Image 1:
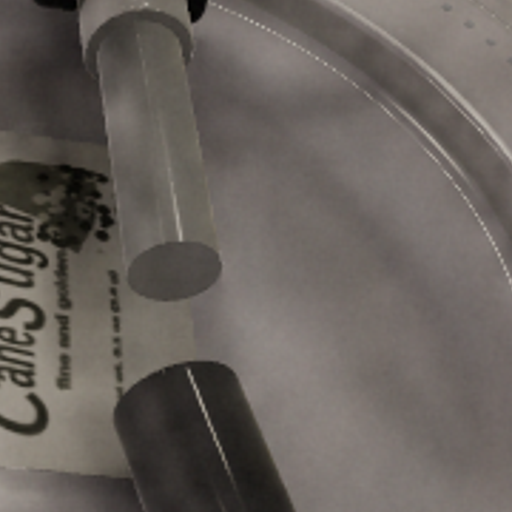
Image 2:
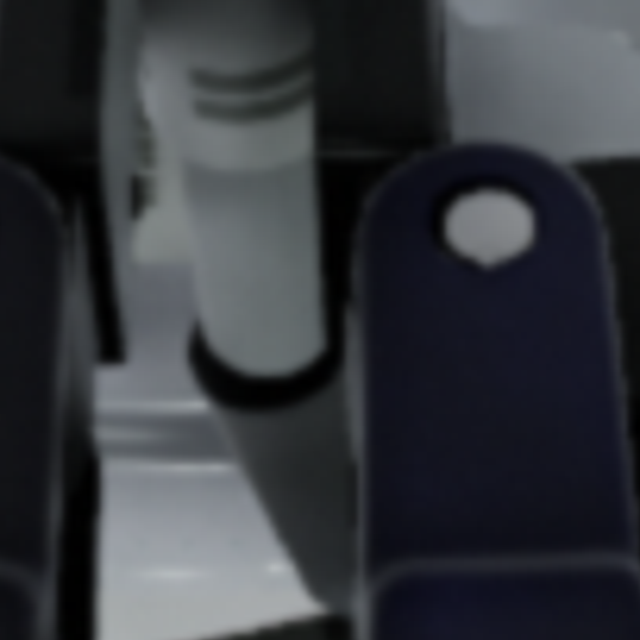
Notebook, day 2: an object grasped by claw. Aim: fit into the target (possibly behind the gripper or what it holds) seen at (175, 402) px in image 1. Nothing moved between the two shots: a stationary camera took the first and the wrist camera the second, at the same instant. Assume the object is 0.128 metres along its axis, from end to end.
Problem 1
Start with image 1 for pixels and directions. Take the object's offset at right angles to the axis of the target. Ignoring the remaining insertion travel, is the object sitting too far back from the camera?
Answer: No.

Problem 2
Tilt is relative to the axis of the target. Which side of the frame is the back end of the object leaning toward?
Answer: Right

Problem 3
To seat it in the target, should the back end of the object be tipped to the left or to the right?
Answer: left

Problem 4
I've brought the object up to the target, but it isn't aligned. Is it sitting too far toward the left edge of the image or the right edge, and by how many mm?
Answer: The right edge, 5.3 mm

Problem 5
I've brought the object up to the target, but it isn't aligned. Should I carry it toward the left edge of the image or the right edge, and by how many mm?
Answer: The left edge, 5.3 mm

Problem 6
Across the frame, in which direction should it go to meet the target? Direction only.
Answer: left
